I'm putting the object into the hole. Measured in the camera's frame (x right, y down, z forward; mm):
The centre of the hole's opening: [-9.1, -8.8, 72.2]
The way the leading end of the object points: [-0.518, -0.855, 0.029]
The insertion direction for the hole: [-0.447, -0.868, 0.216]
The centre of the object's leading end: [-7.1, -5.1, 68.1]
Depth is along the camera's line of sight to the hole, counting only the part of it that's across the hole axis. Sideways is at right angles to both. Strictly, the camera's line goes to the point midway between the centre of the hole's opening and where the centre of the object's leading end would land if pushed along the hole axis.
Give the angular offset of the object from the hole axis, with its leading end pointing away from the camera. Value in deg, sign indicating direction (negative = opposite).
-10.5
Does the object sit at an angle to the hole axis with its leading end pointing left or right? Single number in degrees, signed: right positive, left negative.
-4.6
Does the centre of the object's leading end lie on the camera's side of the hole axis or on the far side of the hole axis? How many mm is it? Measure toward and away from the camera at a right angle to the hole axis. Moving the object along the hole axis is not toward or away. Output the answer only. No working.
camera's side, 3.1 mm
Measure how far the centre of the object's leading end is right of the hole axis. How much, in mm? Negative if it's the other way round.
-0.1
